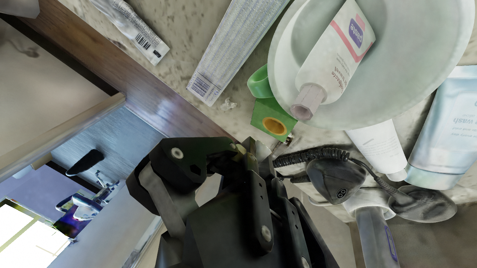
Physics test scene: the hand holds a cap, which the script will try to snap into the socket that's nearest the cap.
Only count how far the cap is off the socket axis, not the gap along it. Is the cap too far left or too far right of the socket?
right
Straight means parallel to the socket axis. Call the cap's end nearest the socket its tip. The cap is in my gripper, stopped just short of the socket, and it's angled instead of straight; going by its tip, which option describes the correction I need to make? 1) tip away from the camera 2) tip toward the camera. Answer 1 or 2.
1
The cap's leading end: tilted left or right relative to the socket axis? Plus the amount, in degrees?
11° right
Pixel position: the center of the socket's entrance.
(274, 126)
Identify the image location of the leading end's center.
(264, 145)
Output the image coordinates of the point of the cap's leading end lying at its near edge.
(264, 144)
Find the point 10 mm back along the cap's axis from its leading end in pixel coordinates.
(257, 153)
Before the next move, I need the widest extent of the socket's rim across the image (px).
22
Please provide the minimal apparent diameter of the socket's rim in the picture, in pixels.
12
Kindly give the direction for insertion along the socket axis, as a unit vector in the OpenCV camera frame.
[0.53, -0.74, 0.42]
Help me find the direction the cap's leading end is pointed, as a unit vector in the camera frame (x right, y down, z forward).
[0.68, -0.73, 0.05]
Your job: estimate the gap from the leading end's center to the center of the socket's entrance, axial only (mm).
23
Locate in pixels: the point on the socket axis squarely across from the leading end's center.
(262, 144)
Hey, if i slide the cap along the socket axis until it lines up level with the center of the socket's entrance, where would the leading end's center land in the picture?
(275, 127)
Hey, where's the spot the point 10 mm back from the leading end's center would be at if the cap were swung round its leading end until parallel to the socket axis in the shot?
(259, 154)
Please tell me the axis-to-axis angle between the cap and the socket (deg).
23
